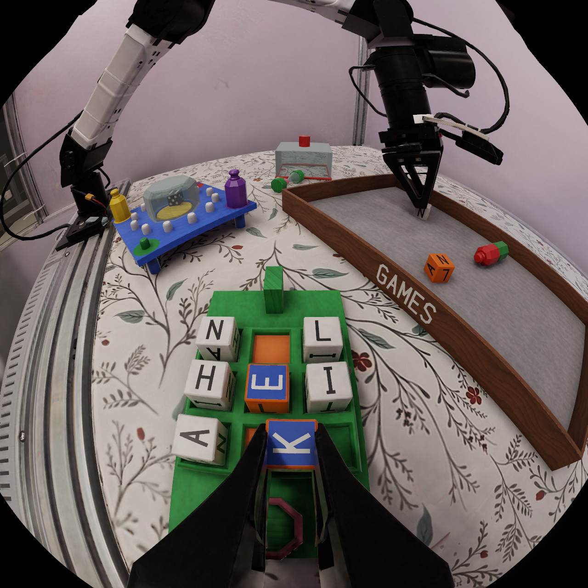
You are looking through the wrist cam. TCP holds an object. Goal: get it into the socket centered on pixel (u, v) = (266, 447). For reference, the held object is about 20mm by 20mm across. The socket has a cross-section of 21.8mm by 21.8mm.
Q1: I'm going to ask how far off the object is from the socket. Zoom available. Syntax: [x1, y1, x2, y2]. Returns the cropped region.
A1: [200, 360, 370, 530]
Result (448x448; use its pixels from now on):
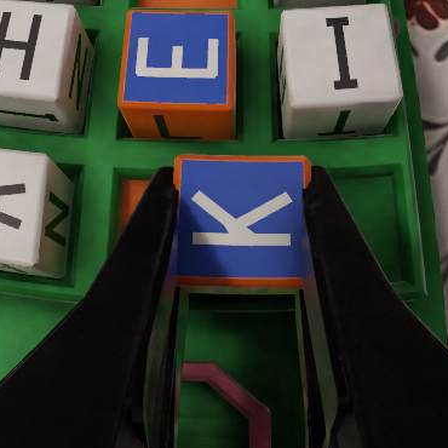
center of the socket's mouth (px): [175, 231]
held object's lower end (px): [241, 238]
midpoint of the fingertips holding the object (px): [241, 196]
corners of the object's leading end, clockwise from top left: [184, 182], [299, 184], [301, 294], [178, 292]
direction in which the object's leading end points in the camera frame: [-0.01, 0.71, 0.70]

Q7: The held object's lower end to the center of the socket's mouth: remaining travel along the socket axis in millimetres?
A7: Unclear when looking along the axis: probably 1 to 14 mm. A look from the side would settle it.
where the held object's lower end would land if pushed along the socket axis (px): [241, 243]
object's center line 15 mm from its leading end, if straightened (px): [240, 224]

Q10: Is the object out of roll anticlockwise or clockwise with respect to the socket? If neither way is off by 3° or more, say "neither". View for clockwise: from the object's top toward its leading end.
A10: neither

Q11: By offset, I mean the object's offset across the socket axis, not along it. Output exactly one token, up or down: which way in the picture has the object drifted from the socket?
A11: down
